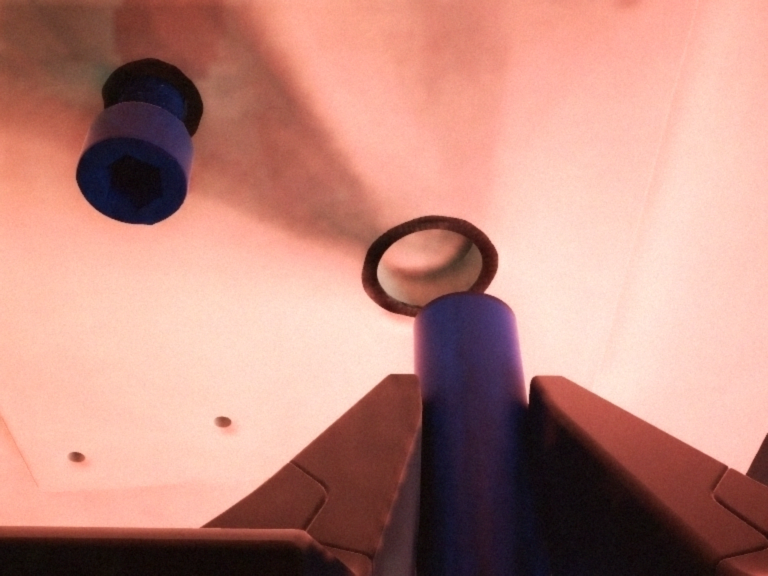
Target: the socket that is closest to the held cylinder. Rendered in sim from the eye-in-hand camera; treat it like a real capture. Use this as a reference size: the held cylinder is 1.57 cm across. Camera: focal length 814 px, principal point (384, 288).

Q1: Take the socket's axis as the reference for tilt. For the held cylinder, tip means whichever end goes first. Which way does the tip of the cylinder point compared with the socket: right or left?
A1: Right
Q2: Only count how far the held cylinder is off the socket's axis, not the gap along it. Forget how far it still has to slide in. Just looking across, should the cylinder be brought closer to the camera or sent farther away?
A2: closer
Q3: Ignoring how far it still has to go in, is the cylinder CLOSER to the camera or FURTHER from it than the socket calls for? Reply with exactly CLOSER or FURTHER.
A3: FURTHER
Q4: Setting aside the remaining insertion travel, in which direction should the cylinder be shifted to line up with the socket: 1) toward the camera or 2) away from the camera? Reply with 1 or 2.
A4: 1
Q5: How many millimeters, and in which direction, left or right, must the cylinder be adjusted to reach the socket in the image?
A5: 3.6 mm, left
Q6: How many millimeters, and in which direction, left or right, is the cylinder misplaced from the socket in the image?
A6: 3.6 mm, right
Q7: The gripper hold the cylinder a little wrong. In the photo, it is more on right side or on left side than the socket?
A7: Right side
